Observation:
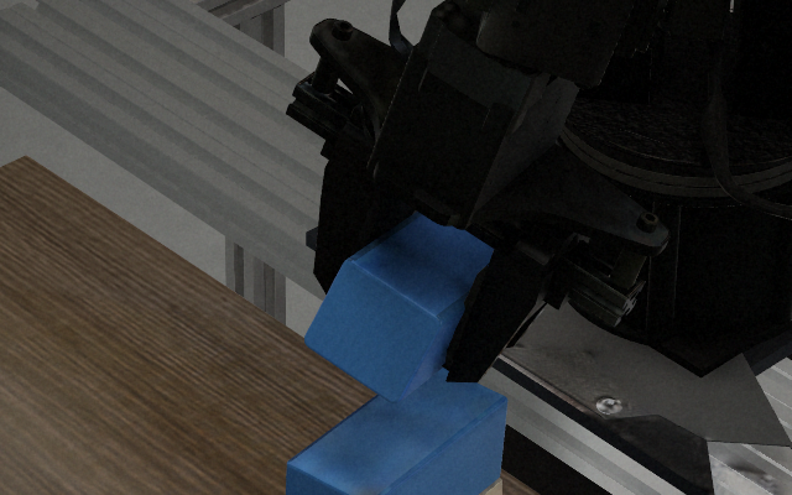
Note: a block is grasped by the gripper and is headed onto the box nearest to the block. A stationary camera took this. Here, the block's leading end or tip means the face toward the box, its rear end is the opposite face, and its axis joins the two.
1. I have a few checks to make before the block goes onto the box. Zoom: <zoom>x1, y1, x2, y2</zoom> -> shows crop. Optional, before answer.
<zoom>240, 115, 620, 495</zoom>
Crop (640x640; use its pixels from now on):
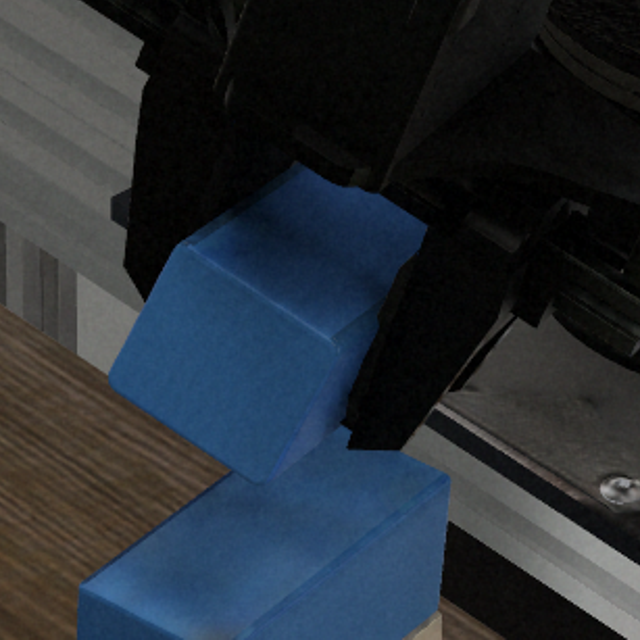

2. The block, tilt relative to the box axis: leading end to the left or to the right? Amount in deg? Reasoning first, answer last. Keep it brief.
Leading end at (270, 372)
20 mm back along its center line: (320, 272)
If it were straight, that would be at (273, 268)
The difference has a component of 46.8 px to the right
At about 6.53 px/mm, that's 46.8 / 6.53 = 7.2 mm
Its rear end leans asin(7.2 / 20) = 21° that way, so its leading end points to the left
Answer: 21° left

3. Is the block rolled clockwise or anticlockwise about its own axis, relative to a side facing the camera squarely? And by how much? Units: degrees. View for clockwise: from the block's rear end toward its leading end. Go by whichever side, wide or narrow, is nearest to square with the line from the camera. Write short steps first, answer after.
Across its leading end, its midline runs from (194, 320) to (348, 424)
Square to the camera, that would run from (185, 330) to (356, 414)
So it's rolled about 15° clockwise
Answer: 15° clockwise

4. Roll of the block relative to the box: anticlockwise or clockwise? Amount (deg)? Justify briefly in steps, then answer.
Across its leading end, its midline runs from (194, 320) to (348, 424)
Matched to the box, that would run from (202, 316) to (340, 429)
So it's rolled about 9° anticlockwise
Answer: 9° anticlockwise

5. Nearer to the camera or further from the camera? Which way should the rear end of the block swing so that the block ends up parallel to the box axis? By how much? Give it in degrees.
4° nearer

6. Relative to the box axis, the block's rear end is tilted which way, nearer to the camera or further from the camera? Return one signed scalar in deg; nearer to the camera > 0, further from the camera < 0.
-4
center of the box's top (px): (268, 526)
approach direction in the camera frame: [-0.02, 0.81, 0.58]
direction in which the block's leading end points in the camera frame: [-0.38, 0.78, 0.50]
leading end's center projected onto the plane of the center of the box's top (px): (266, 527)
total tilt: 21°
